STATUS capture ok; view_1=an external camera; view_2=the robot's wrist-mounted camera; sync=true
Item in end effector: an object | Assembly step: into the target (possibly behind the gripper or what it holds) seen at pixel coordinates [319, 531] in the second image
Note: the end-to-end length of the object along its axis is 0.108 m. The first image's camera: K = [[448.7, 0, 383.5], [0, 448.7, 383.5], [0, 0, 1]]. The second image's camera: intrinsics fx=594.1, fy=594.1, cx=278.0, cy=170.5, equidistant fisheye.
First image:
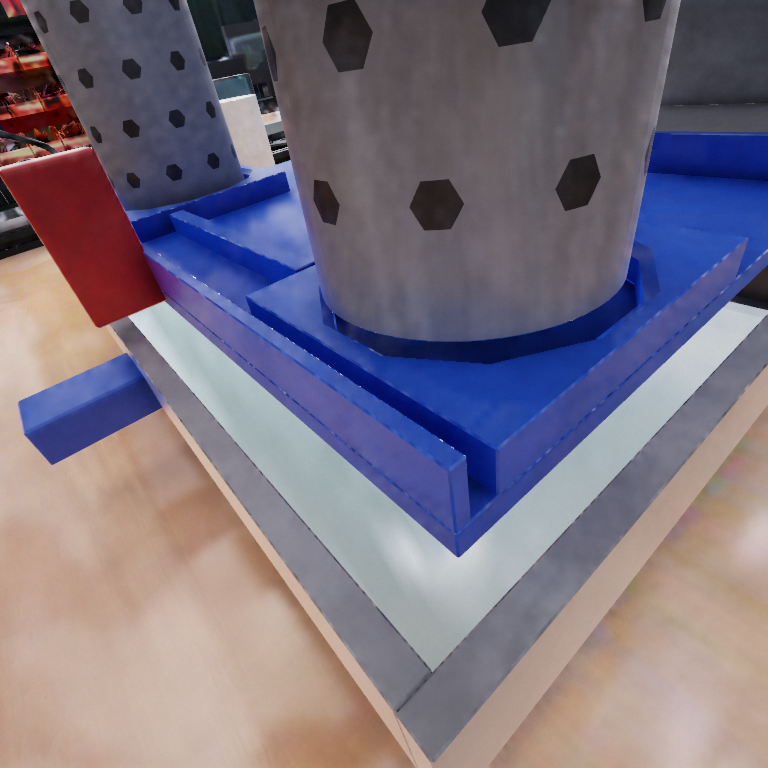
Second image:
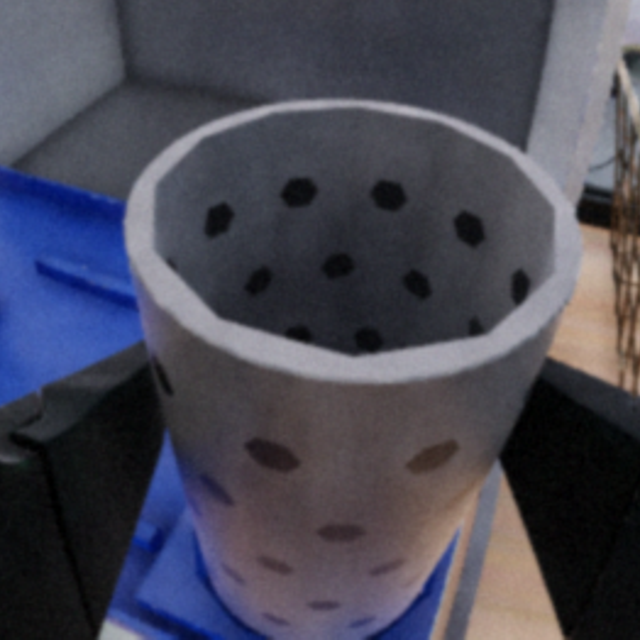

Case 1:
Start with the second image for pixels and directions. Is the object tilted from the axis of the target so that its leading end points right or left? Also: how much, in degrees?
0°
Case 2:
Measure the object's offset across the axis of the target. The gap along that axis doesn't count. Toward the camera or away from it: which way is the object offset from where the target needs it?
Toward
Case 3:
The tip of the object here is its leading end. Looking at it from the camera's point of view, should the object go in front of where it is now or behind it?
behind
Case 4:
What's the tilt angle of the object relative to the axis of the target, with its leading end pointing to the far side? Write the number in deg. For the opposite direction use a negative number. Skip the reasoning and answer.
-2
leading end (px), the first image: [464, 266]
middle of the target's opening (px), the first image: [475, 269]
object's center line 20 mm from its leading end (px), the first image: [461, 156]
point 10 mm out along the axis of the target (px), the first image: [473, 221]
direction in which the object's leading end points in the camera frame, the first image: [0.13, 0.80, 0.59]
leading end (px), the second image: [318, 542]
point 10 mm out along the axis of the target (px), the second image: [321, 517]
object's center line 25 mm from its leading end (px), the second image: [323, 502]
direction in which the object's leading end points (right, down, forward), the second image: [0.00, 0.85, 0.53]
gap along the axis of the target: 2.6 mm
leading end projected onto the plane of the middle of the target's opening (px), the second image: [317, 545]
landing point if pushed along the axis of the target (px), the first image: [465, 277]
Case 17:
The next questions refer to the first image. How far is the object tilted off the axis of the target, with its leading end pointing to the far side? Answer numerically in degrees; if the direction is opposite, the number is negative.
-1
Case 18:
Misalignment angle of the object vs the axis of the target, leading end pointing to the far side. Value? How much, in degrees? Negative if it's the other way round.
-1
